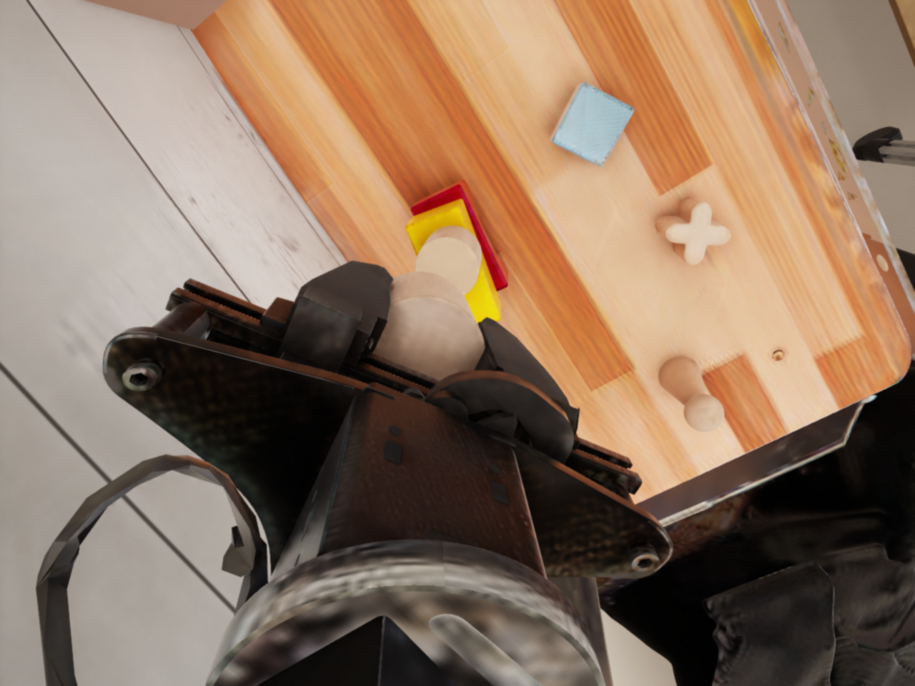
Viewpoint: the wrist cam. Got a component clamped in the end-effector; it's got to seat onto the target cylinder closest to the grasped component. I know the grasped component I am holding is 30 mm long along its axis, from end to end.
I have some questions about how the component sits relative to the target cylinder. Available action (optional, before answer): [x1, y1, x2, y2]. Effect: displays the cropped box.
[240, 160, 550, 470]
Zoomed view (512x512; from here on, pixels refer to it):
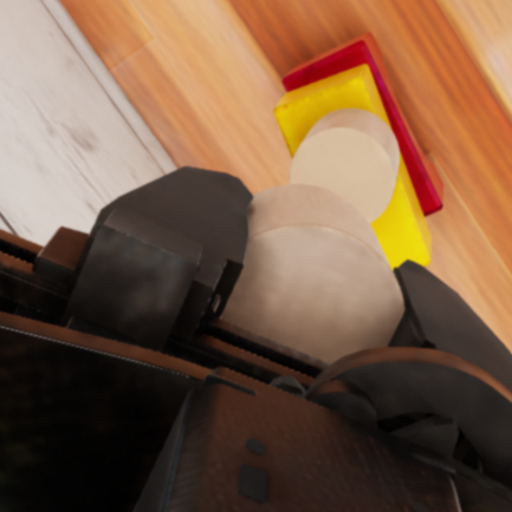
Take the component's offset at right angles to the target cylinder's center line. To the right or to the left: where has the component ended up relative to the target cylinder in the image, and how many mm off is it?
To the right, 2.3 mm
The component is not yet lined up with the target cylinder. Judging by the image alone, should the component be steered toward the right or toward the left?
Toward the left
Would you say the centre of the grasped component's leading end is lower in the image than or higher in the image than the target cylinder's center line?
higher
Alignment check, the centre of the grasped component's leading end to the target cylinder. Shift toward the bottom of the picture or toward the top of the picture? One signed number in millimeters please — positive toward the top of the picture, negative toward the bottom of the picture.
-9.1
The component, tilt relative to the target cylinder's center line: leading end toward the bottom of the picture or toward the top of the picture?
down
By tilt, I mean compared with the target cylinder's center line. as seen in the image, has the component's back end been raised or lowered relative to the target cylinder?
it's been raised.
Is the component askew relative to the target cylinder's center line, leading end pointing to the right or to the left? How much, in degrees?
left, 10 deg
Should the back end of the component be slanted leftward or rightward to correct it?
It should be slanted leftward.
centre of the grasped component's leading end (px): (295, 268)
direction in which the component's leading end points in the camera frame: [-0.10, -0.30, 0.95]
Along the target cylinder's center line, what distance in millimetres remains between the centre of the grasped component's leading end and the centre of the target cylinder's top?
Hard to tell when looking along the axis: probably 76 to 104 mm. A side view would settle it.
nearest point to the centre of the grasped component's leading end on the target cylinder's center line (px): (283, 317)
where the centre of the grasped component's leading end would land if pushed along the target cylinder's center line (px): (350, 146)
